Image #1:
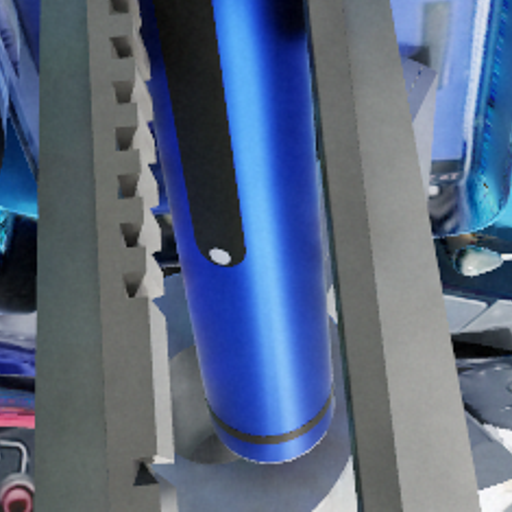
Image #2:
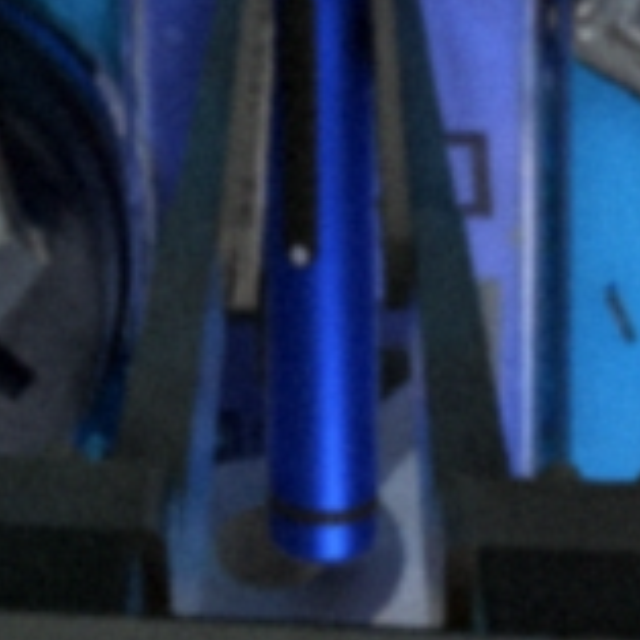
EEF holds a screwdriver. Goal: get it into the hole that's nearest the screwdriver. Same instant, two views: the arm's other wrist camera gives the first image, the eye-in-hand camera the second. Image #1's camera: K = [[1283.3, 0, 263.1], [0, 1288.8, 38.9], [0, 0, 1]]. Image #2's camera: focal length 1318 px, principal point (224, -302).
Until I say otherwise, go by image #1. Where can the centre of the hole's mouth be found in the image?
(214, 400)
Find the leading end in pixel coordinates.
(272, 412)
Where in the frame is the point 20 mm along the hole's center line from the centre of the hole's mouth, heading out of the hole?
(198, 342)
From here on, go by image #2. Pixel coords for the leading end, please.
(323, 541)
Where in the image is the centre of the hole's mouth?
(271, 545)
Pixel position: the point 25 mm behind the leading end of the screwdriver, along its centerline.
(321, 360)
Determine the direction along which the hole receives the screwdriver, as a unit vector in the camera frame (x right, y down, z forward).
[0.02, 0.99, 0.10]
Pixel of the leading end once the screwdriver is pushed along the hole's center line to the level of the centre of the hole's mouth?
(323, 568)
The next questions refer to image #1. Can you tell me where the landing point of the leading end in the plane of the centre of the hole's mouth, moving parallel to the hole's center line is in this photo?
(274, 423)
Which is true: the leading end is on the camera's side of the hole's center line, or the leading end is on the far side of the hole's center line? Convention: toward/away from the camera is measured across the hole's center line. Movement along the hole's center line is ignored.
camera's side
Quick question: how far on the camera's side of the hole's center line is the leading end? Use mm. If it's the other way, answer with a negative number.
5.0
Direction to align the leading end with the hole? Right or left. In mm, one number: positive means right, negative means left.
-7.1
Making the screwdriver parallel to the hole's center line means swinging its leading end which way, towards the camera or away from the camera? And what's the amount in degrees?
12.6 degrees away
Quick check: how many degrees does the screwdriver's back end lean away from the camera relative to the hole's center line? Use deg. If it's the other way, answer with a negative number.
12.6
